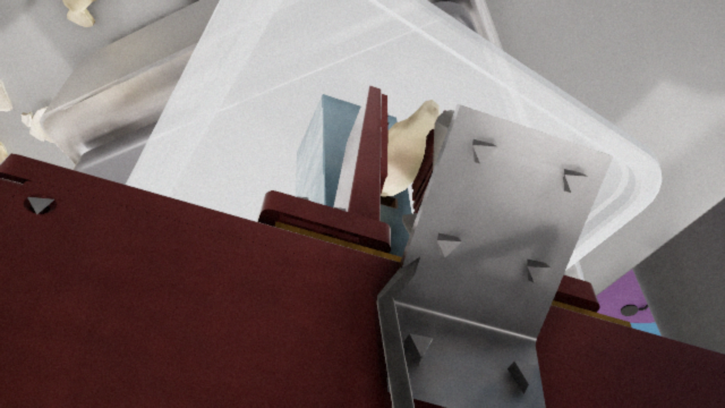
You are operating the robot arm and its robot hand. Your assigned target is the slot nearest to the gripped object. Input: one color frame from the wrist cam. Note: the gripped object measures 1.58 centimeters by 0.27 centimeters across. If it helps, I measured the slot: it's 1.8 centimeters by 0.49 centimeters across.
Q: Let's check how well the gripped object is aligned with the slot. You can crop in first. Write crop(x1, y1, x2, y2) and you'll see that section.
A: crop(310, 70, 460, 220)
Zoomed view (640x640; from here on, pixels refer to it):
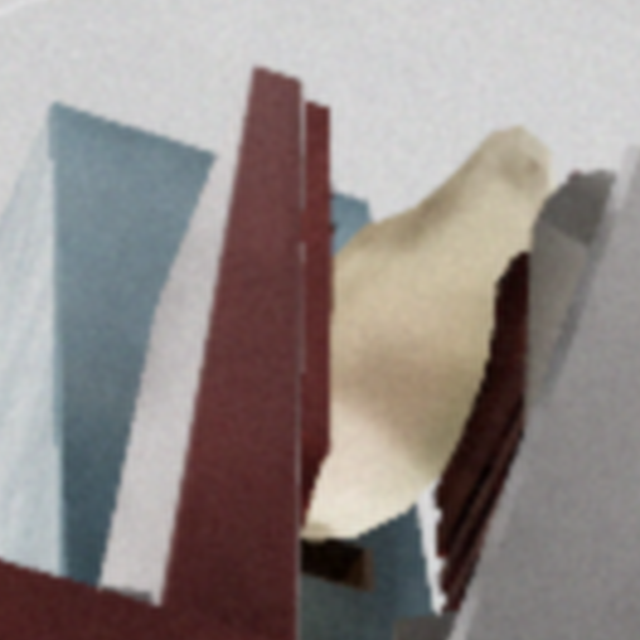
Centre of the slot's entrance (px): (256,539)
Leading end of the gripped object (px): (292,524)
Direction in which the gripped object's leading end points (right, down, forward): [-0.45, 0.74, 0.50]
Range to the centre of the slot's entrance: 20.3 cm
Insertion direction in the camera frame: [-0.39, 0.69, 0.62]
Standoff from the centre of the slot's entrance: 2 mm
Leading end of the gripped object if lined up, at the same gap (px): (265,523)
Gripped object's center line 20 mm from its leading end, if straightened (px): (407,325)
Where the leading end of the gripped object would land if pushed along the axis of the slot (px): (283,539)
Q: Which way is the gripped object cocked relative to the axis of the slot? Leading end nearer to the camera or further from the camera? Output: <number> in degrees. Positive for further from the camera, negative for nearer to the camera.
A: -8
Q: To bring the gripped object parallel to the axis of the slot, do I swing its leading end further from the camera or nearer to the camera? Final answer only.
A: Further
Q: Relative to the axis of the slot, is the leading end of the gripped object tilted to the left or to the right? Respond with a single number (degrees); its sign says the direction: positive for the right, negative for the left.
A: -1
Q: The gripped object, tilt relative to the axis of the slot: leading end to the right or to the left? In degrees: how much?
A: 1° left
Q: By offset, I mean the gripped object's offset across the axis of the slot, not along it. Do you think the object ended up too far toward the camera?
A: No
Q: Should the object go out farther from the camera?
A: No
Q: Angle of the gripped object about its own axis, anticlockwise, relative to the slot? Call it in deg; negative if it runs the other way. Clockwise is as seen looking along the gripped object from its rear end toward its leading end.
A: -5
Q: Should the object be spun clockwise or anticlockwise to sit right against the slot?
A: anticlockwise
